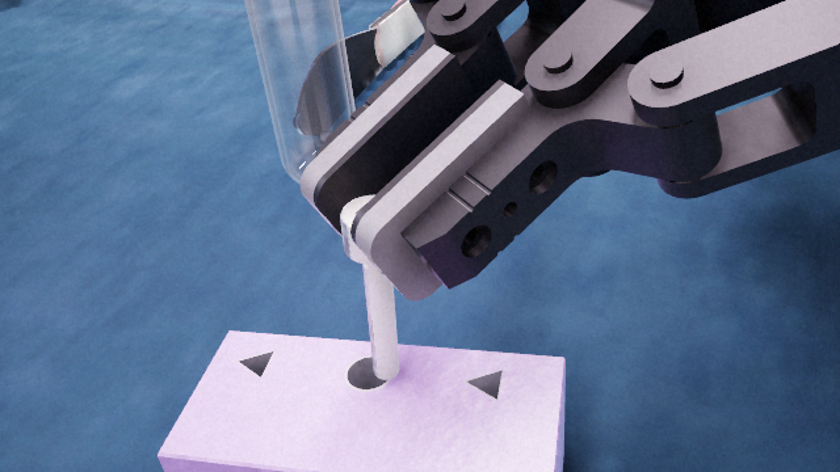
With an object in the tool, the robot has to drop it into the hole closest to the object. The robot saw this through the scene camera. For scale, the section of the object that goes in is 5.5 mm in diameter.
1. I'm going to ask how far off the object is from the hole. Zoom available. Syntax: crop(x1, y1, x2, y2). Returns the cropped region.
crop(320, 270, 520, 470)
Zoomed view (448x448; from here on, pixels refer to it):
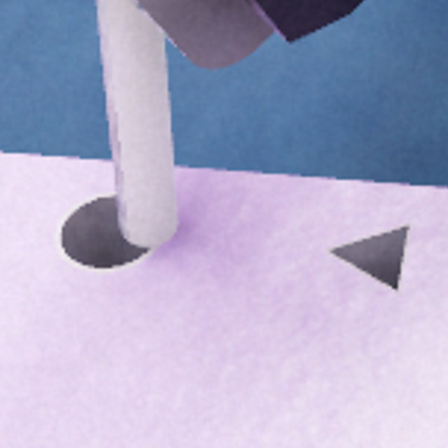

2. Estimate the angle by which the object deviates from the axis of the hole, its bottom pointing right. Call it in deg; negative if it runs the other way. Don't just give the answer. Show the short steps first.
Bottom at [148, 227]
20 mm back along its center line: [135, 70]
If it were straight, that would be at [121, 67]
The difference has a component of 12.5 px right
At about 11.35 px/mm, that's 12.5 / 11.35 = 1.1 mm
Its top leans asin(1.1 / 20) = 3° that way, so its bottom points left
So: -3

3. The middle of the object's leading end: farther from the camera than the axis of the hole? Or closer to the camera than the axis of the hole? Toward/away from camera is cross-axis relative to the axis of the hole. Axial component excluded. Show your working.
Bottom at [148, 227], hole at [109, 231]
Gap along the axis ≈ 0.9 mm
Pushed straight in, it lands at [150, 233]
Its miss has a component of 10.1 px closer to the camera
Scale that way ≈ 7.5 px/mm
Offset = 10.1 / 7.5 = 1.3 mm
So: closer

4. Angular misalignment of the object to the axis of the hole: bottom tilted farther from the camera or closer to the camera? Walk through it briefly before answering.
If it were straight, the object would be seen about 45° from end-on
It's seen about 43° from end-on
Its top leans 45 - 43 = 2° closer to the camera, so its bottom points farther from the camera
So: farther

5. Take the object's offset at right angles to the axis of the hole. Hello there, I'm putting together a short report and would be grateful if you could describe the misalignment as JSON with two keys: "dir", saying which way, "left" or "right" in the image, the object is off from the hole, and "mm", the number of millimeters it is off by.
{"dir": "right", "mm": 3.7}

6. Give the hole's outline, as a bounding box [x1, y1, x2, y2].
[60, 195, 159, 268]

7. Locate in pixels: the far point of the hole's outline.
[104, 196]

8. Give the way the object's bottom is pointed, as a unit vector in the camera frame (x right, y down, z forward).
[0.04, 0.79, 0.61]

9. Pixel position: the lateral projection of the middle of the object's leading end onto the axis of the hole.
[108, 224]
